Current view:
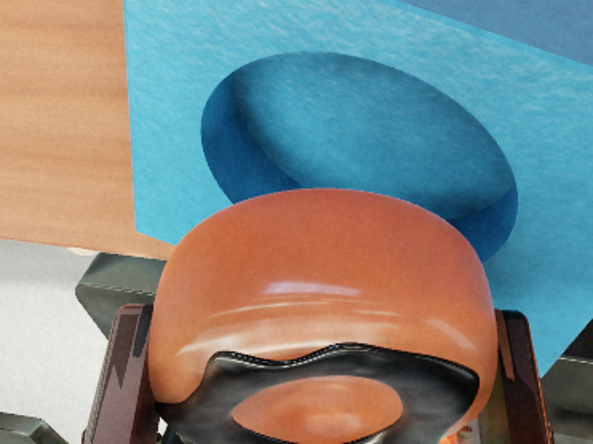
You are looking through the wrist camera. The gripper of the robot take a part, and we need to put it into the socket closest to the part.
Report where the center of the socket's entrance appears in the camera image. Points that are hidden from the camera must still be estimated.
(353, 181)

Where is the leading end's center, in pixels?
(325, 283)

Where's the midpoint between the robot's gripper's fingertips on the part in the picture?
(325, 310)

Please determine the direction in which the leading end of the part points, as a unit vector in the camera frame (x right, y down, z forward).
[-0.03, -0.72, 0.70]

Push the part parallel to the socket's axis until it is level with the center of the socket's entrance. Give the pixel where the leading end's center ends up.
(348, 224)

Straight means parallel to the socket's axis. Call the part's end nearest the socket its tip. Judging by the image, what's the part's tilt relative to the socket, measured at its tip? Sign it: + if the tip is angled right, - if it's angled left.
-17°

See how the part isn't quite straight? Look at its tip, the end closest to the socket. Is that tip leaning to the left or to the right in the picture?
Left

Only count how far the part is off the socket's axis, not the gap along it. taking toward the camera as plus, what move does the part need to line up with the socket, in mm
+13.4 mm

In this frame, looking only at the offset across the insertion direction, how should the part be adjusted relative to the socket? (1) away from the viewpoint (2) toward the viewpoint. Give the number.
2
